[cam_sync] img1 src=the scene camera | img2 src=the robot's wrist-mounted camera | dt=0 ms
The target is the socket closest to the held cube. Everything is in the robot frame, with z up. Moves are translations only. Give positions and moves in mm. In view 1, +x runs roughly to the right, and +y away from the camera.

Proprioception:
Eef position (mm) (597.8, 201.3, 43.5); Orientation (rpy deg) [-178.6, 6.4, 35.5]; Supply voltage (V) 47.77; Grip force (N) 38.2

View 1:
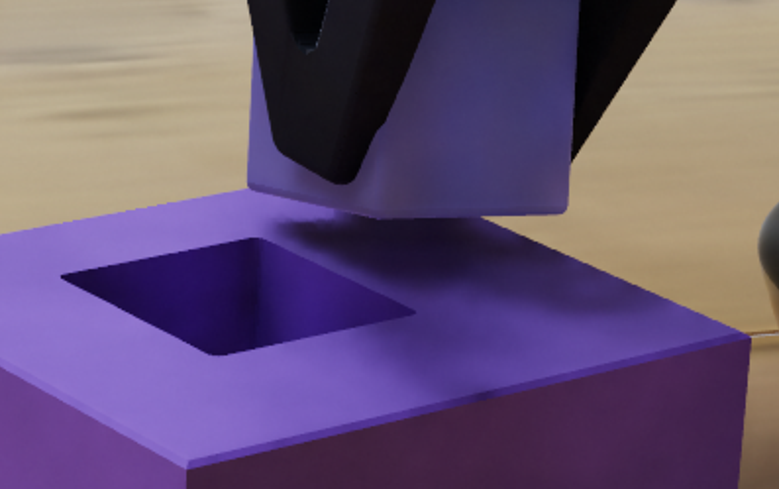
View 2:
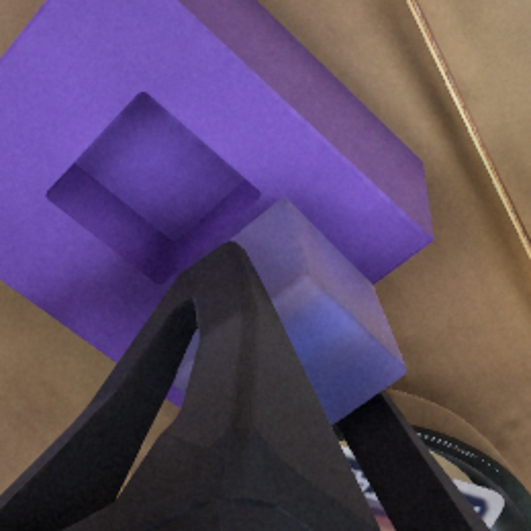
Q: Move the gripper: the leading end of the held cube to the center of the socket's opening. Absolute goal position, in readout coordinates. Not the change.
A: (579.2, 179.6, 38.1)
